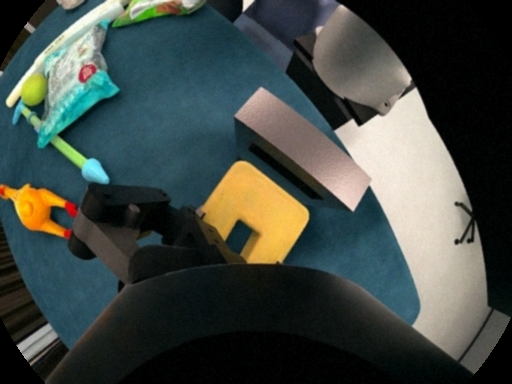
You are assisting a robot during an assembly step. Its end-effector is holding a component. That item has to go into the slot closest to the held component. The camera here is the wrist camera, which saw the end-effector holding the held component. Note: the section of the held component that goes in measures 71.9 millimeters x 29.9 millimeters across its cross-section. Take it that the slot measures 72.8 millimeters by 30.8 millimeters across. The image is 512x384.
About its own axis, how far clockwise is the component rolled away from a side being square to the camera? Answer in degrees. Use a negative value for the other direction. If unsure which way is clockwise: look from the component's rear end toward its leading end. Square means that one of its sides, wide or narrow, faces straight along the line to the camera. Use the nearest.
11
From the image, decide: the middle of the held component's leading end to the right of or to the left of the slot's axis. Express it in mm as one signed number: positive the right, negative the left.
-0.3
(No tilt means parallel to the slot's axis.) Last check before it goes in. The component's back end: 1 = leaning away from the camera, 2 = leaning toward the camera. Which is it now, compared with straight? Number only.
2
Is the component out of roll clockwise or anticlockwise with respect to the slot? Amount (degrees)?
Clockwise, 4°
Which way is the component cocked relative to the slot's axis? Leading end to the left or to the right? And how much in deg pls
Left, 1°
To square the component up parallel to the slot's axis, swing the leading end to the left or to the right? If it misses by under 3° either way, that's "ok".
ok
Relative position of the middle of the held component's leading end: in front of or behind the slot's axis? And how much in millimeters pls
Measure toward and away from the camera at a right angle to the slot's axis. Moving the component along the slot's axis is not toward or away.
Unclear from this view: probably between 8.0 mm in front and 8.0 mm behind. I'd look again from closer, or from another side.
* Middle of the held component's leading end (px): (273, 187)
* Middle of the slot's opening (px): (284, 172)
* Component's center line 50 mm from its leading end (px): (236, 238)
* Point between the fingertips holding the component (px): (233, 242)
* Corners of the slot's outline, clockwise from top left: (249, 140), (325, 199), (311, 199), (248, 149)
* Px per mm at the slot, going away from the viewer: 0.3
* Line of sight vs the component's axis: 76°
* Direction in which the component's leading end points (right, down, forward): [0.58, -0.80, 0.16]
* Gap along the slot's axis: 14.9 mm
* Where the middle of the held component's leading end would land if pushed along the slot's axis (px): (284, 172)
